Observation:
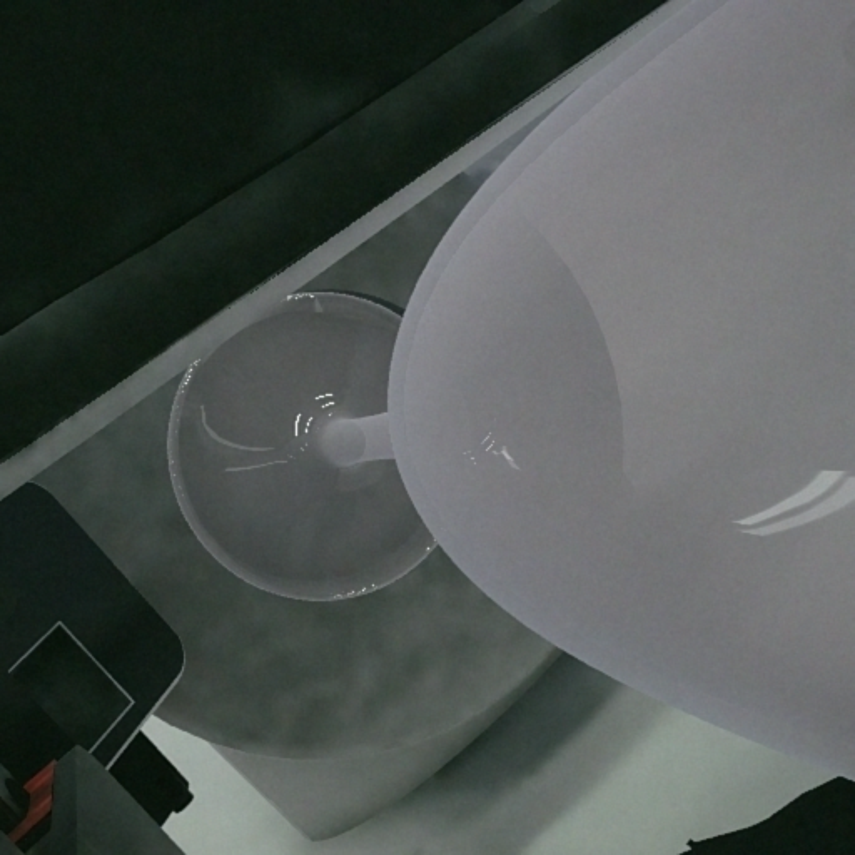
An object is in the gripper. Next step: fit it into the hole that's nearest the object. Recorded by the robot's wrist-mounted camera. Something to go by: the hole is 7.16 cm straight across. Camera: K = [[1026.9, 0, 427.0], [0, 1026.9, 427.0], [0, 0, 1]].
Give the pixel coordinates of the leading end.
[324, 445]
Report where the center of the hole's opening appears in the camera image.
[336, 441]
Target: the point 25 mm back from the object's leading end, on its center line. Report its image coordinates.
[351, 441]
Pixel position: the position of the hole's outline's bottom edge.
[335, 595]
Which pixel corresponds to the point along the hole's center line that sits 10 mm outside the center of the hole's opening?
[343, 440]
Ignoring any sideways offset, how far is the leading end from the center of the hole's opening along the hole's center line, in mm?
Hard to tell when looking along the axis: about 0 to 12 mm. A look from the side would settle it.
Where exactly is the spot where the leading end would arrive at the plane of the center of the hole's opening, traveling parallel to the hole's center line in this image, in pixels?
[321, 446]
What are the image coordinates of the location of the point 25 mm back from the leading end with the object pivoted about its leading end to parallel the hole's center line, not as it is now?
[342, 443]
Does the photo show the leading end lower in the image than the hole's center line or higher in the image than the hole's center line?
lower
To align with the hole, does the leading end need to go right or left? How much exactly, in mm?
3 mm right
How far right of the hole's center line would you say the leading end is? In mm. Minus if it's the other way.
-3
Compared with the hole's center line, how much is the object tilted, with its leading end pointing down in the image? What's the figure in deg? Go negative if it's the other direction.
1
